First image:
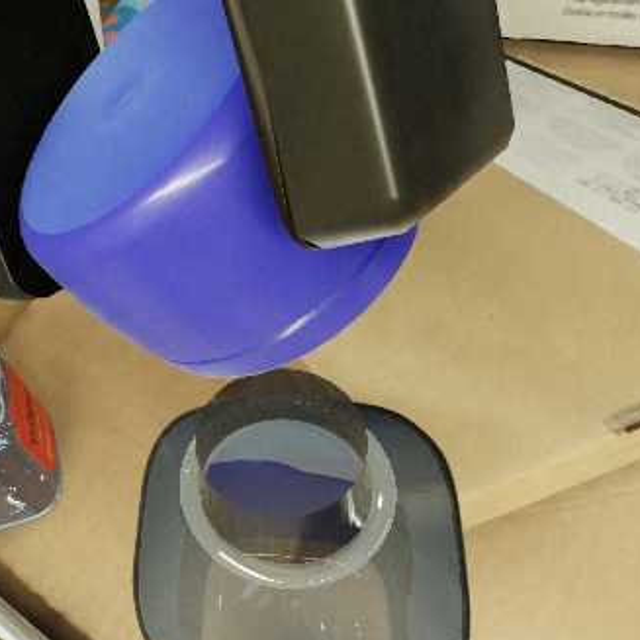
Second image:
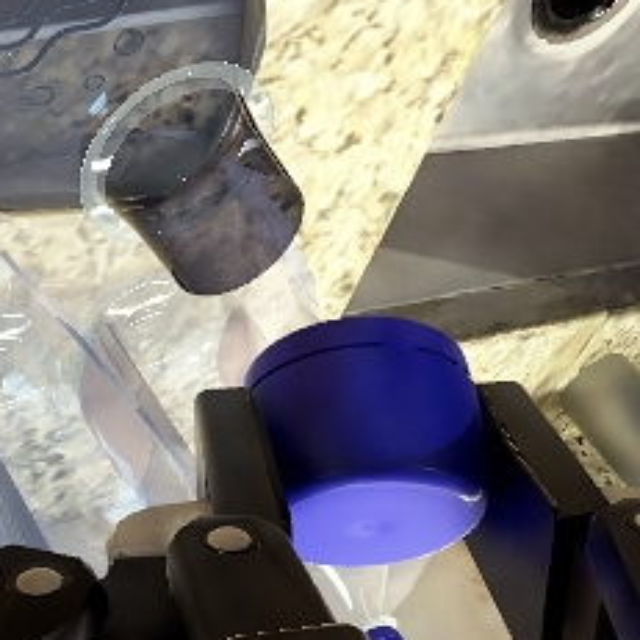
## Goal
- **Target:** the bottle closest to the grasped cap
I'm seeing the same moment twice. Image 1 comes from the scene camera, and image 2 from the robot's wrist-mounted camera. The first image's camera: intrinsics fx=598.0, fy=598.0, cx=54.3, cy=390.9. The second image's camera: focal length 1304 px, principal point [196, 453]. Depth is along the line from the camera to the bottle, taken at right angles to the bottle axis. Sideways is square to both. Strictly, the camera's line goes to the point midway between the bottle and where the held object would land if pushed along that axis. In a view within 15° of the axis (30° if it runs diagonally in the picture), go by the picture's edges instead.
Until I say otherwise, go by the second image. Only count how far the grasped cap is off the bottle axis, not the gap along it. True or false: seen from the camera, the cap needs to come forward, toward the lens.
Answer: False

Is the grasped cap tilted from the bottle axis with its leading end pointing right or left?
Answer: right
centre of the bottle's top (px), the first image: [277, 438]
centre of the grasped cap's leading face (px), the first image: [267, 252]
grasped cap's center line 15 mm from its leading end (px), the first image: [177, 155]
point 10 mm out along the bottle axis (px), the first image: [274, 405]
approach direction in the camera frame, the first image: [0.34, 0.48, 0.81]
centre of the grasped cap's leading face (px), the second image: [353, 374]
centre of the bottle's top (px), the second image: [239, 238]
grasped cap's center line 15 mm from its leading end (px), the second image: [365, 477]
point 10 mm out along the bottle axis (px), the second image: [274, 284]
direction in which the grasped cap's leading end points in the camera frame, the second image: [-0.04, -0.89, 0.46]
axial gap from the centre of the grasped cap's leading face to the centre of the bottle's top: 32 mm
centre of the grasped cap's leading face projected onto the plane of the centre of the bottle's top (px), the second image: [232, 213]
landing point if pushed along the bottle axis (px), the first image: [278, 400]

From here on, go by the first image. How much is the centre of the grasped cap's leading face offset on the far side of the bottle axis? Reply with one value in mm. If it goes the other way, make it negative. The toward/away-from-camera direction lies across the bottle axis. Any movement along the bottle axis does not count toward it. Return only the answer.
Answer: 6

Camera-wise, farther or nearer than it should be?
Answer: Farther

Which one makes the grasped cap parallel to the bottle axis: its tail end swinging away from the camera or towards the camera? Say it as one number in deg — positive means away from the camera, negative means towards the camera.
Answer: -3
